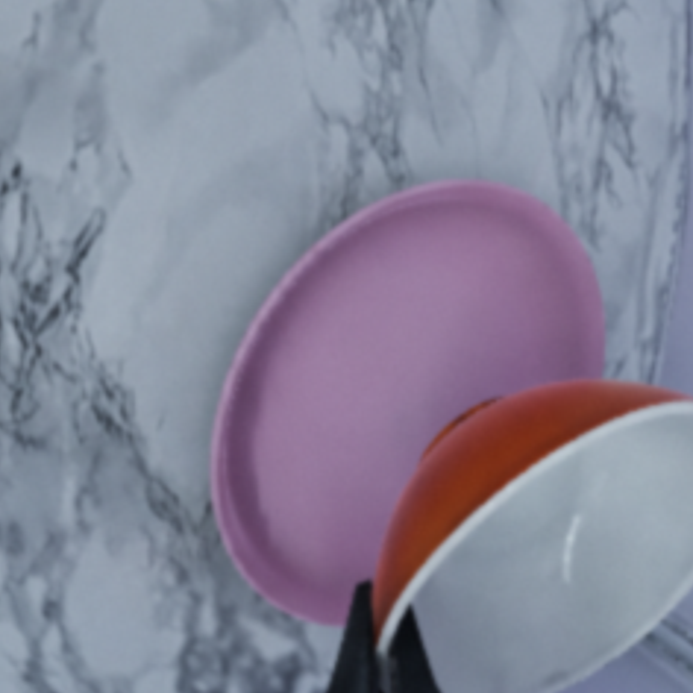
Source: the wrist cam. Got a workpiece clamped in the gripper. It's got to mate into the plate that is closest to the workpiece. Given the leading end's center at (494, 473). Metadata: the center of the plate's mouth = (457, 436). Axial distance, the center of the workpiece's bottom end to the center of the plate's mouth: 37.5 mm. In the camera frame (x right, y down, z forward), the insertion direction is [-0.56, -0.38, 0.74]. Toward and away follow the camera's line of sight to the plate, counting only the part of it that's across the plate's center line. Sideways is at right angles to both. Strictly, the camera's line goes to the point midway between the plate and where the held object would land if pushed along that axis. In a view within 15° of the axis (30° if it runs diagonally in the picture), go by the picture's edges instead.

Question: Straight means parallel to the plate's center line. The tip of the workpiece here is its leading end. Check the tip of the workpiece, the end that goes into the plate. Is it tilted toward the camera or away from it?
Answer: Away from it
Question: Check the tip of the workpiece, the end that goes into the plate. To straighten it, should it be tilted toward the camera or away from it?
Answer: Toward the camera
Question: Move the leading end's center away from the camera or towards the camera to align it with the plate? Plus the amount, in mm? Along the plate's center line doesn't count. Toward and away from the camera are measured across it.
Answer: 18 mm away
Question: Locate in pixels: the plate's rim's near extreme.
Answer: (272, 310)
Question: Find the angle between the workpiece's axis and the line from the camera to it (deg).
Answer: 48.7
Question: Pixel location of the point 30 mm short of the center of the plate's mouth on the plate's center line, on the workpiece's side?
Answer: (509, 470)
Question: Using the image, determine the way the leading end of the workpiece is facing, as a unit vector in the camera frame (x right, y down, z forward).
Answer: [-0.33, -0.50, 0.80]
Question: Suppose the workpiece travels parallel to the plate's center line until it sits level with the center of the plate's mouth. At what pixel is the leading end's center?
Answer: (427, 427)
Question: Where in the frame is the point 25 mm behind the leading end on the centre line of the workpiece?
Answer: (532, 521)
